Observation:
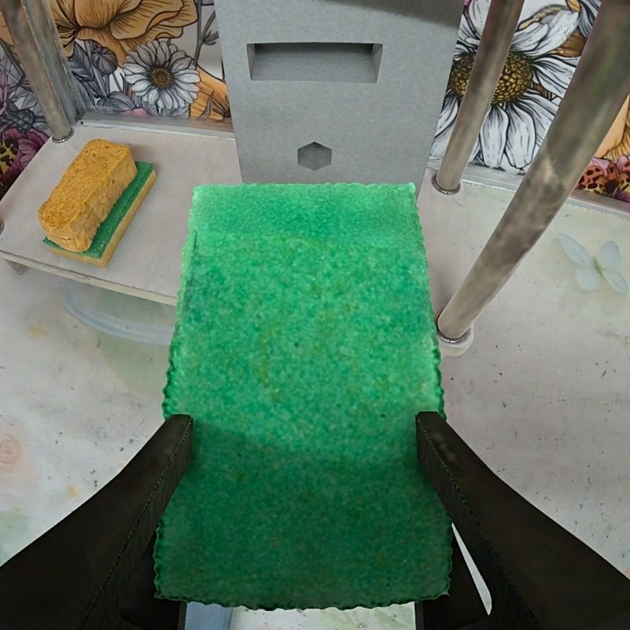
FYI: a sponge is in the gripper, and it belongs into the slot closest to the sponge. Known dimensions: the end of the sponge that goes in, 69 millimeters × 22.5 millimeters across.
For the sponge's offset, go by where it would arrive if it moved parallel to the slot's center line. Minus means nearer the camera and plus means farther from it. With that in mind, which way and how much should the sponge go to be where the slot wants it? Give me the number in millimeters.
+8.5 mm
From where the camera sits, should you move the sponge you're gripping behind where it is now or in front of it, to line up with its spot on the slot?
Behind
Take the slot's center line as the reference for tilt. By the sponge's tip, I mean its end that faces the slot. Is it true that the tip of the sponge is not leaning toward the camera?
No
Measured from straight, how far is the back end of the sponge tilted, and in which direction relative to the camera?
6°, away from the camera
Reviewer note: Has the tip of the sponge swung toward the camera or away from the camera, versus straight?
The tip has swung 6° toward the camera.
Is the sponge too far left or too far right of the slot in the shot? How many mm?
Left, 4.5 mm
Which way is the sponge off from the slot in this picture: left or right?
left
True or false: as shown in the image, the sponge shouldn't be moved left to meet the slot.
True
